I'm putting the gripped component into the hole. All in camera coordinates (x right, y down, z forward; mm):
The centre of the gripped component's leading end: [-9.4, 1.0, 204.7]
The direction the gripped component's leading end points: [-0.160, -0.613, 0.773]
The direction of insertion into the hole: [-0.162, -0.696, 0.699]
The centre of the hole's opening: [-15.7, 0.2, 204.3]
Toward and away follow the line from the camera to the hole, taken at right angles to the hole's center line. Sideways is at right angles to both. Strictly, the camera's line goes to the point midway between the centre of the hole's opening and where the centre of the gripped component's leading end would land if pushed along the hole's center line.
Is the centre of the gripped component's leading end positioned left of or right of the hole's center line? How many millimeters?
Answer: Right, 6 mm
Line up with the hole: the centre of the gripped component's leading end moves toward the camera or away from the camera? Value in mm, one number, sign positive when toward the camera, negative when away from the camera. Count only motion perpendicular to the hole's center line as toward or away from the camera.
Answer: 1
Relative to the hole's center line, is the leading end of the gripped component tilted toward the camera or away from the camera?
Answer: Away
